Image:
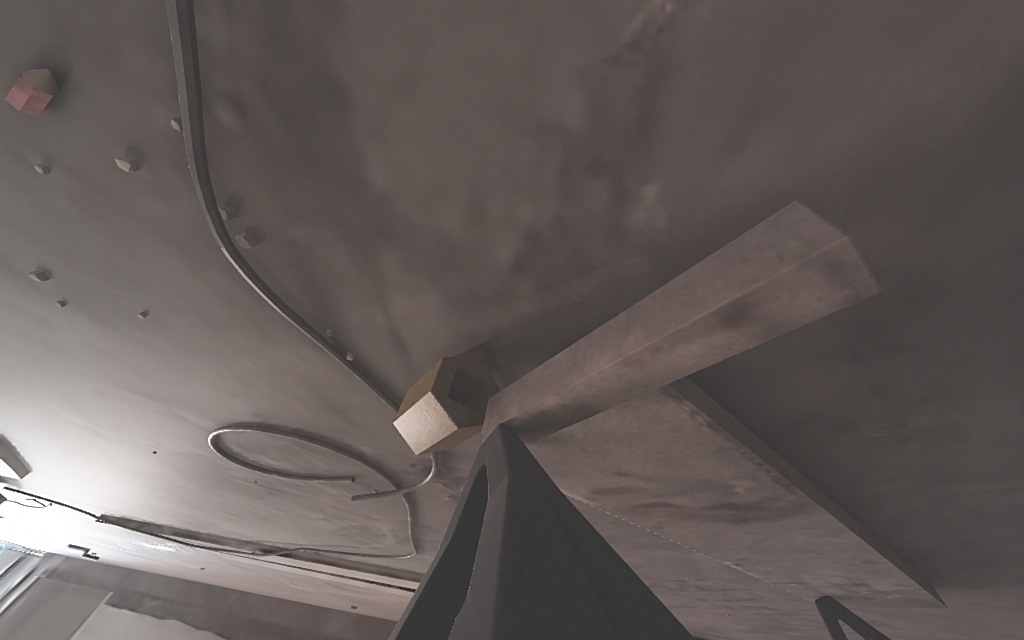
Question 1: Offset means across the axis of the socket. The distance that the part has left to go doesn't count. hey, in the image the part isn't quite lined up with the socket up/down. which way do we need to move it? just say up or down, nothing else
up

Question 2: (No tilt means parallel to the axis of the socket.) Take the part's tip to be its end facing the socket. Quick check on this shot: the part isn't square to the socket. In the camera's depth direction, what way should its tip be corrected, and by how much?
Toward the camera, 2°

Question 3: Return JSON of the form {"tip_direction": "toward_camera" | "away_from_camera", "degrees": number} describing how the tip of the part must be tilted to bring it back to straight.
{"tip_direction": "toward_camera", "degrees": 2}
